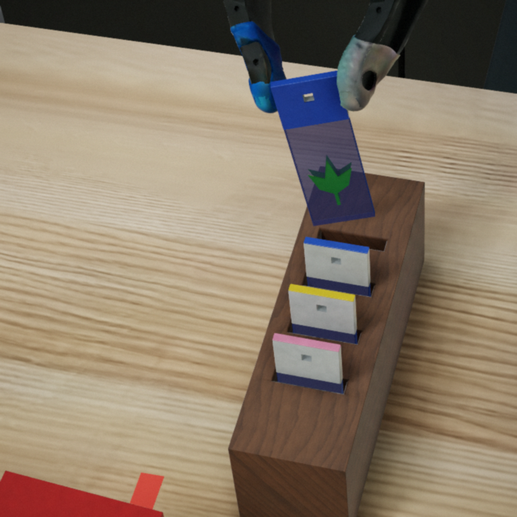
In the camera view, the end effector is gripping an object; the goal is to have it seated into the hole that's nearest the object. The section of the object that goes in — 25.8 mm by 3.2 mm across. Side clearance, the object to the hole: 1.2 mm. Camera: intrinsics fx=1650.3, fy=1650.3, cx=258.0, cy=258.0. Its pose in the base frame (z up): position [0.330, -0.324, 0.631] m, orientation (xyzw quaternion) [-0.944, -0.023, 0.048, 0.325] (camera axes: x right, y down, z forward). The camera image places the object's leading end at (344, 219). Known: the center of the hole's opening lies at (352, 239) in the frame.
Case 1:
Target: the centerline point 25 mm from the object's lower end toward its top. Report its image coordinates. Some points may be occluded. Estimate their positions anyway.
(331, 175)
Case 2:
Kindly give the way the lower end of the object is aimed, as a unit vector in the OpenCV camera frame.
[0.24, 0.68, 0.69]
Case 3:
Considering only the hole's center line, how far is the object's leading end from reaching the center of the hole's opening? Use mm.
13.4 mm
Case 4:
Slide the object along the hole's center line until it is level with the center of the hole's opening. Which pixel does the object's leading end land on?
(345, 239)
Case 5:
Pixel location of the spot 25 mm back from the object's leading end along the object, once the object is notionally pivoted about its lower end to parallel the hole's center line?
(341, 179)
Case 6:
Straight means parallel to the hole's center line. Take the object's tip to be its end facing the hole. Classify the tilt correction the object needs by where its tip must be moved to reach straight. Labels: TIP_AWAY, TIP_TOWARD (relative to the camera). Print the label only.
TIP_AWAY
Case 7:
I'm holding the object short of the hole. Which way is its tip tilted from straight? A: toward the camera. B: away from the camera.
A
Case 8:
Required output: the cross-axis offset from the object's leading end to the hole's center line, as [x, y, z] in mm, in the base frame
[2.9, 0.1, 0.0]
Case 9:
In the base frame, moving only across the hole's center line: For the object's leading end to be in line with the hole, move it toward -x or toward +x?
+x
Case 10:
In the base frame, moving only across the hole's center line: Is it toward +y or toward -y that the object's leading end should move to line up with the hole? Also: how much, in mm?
+y, 0.1 mm
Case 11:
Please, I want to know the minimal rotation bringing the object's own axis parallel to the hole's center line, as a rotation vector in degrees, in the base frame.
[6, 10, 0]
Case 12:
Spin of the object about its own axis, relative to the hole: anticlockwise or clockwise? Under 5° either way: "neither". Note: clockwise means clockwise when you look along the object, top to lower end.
anticlockwise
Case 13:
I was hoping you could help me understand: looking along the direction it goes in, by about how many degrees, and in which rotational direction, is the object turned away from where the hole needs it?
15° counterclockwise
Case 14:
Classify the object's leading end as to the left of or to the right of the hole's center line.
left
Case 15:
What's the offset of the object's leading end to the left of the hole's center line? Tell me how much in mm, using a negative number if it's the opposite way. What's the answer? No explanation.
+2.9
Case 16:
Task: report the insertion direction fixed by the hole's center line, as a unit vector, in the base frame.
[0.00, 0.00, -1.00]
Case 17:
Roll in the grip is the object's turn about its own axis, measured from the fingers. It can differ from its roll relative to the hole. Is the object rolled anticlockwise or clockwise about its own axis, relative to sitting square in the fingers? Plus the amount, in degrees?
anticlockwise, 15°
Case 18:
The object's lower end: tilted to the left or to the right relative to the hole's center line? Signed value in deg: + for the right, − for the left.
+9
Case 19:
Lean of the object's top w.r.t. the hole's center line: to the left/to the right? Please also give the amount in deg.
left, 9°
